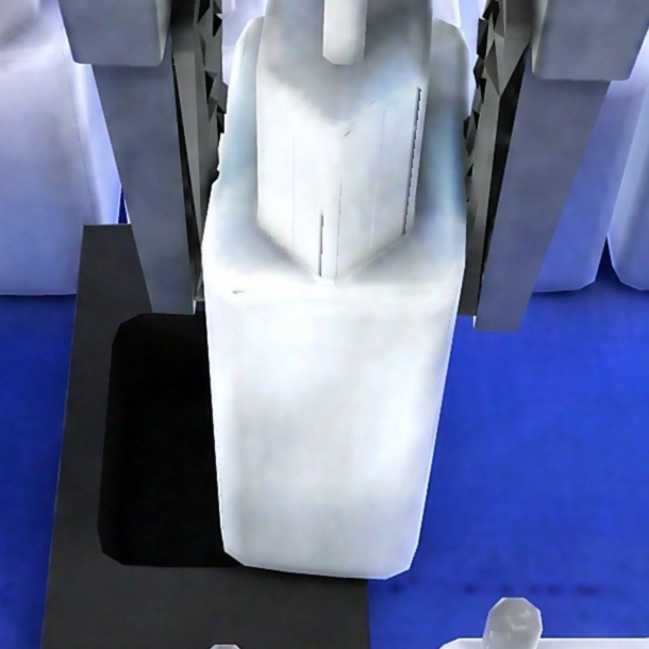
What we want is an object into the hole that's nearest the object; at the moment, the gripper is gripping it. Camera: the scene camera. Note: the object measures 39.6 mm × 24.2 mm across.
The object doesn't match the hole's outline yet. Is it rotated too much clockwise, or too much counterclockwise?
It's rotated too much clockwise.
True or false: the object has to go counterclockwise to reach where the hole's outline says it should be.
True.
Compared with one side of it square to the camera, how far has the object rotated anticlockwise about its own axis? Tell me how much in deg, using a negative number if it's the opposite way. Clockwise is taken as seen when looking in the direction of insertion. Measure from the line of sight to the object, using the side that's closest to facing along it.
-2.0
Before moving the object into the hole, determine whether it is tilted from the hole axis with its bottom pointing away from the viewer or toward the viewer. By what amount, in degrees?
Toward, 0.8°
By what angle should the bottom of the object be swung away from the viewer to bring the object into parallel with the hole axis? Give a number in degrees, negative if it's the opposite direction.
+0.8
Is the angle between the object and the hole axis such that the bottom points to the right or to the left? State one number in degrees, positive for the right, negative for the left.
-1.0
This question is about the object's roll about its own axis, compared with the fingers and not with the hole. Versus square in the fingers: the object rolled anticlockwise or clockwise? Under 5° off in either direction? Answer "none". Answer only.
none
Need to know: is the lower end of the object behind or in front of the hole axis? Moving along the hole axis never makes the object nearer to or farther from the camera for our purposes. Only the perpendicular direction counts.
In front
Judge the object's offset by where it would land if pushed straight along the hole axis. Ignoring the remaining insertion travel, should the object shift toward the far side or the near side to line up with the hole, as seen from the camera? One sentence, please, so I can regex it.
It should shift toward the far side.
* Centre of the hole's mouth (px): [197, 431]
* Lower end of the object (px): [326, 443]
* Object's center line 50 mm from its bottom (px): [341, 170]
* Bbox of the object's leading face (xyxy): [215, 316, 427, 588]
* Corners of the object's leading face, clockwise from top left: [250, 316], [427, 329], [415, 588], [215, 569]
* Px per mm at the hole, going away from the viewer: 6.3
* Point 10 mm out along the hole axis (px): [192, 388]
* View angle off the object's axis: 33.1°
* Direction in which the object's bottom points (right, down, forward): [0.07, 0.57, 0.82]
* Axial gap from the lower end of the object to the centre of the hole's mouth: 0.8 mm
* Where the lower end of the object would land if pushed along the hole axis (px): [326, 446]
